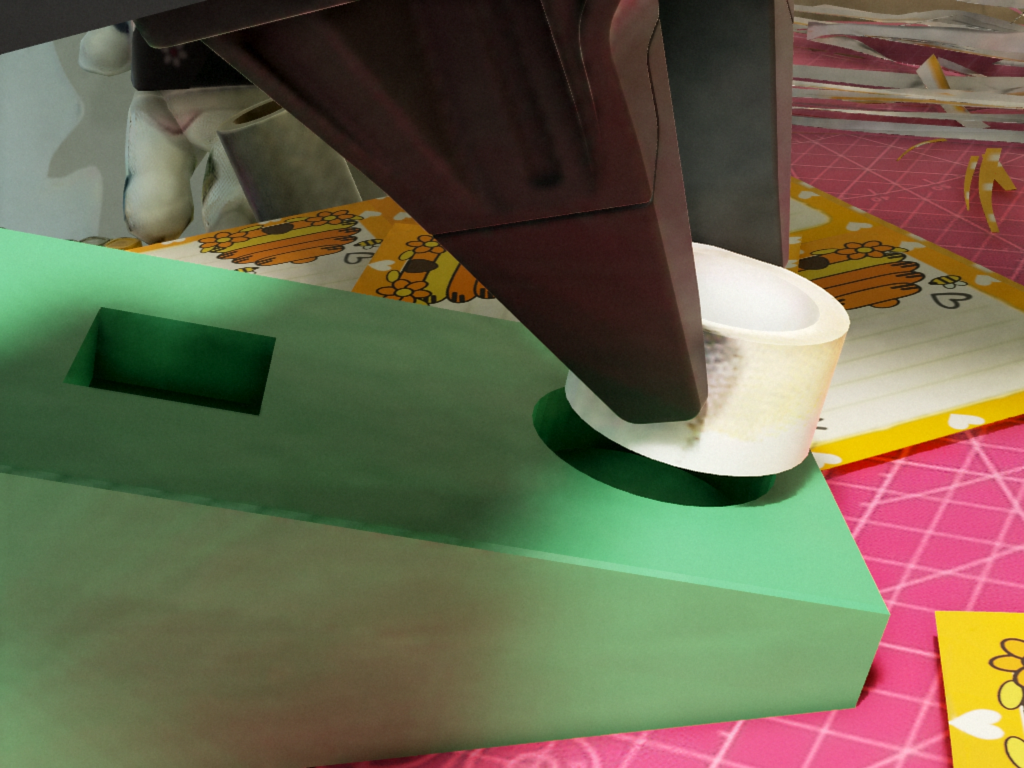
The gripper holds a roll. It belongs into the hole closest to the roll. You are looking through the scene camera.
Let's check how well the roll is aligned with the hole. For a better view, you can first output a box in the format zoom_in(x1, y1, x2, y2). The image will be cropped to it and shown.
zoom_in(420, 220, 890, 690)
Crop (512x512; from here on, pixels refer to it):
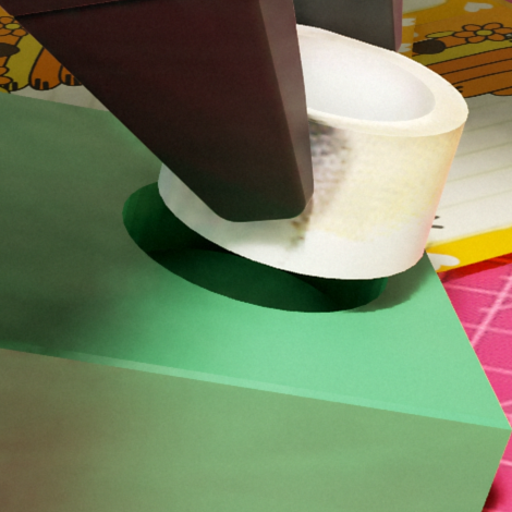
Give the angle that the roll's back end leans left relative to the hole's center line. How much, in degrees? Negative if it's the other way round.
1
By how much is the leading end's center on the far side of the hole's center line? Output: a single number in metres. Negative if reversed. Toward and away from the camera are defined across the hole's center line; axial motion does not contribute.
-0.001
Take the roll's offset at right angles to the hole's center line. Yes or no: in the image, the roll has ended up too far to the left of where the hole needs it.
No
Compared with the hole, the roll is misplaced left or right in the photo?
Right
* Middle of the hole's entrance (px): [255, 240]
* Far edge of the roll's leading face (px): [304, 160]
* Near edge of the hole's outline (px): [236, 300]
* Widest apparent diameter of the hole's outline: 274 px
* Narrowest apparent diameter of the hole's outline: 115 px
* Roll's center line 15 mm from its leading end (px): [321, 102]
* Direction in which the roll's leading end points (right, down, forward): [-0.20, 0.89, 0.41]
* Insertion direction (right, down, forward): [-0.21, 0.89, 0.41]
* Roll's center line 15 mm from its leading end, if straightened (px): [322, 102]
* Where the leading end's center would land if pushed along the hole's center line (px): [278, 251]
